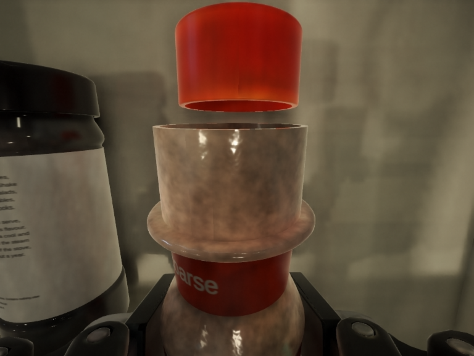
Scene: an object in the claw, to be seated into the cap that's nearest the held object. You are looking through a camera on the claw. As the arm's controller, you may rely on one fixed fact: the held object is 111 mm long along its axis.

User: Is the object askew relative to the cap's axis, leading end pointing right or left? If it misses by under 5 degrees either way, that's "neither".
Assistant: neither
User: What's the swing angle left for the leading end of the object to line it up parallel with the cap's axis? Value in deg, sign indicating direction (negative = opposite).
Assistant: 0
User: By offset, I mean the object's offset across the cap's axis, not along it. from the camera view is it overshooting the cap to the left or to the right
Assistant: to the left
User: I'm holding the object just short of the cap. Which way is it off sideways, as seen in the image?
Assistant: Left.
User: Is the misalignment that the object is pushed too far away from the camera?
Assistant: No
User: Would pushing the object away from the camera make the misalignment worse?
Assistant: No
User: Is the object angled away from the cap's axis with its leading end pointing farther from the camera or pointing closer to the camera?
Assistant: closer
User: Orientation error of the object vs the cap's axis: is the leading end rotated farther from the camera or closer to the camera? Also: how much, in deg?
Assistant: closer, 4 degrees
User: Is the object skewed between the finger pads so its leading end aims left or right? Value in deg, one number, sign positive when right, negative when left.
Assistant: -1
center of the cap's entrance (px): x=238, y=107
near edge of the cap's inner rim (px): x=239, y=100
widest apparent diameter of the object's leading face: 155 px
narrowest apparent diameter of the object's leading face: 7 px
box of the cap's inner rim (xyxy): [184, 100, 292, 111]
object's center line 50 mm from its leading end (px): x=232, y=286
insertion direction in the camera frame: [0.00, -0.98, -0.21]
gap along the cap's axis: 7.0 mm
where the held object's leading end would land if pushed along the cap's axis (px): x=230, y=96
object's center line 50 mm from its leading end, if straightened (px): x=231, y=293
